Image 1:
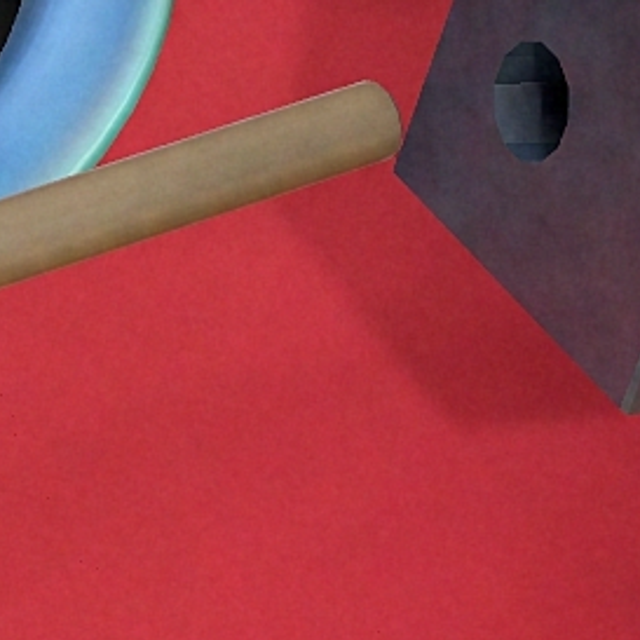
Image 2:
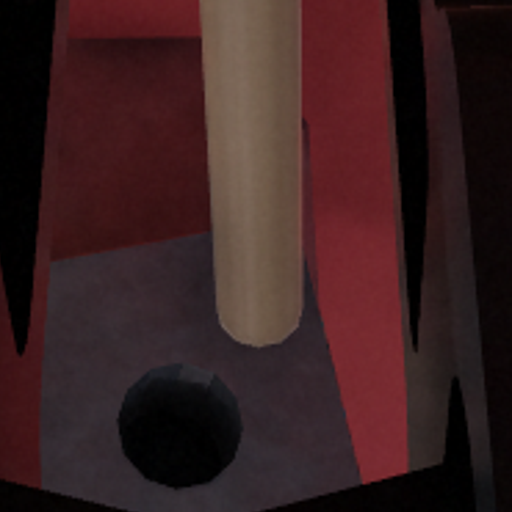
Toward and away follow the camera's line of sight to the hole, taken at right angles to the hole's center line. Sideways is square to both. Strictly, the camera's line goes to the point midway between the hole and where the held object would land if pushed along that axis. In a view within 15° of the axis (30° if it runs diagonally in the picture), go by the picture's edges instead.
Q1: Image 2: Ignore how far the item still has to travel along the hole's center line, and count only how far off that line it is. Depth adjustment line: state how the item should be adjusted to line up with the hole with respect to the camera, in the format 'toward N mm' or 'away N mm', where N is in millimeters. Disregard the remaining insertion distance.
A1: toward 8.5 mm
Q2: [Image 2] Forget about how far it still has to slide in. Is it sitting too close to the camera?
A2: No
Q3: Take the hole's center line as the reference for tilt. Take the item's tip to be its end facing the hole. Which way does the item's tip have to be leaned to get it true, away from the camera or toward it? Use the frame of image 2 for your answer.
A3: Away
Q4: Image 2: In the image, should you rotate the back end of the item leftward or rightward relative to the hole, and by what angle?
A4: Rightward, 11.1°
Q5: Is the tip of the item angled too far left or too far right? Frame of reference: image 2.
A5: Too far right
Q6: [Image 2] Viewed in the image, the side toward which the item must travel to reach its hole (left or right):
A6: Left
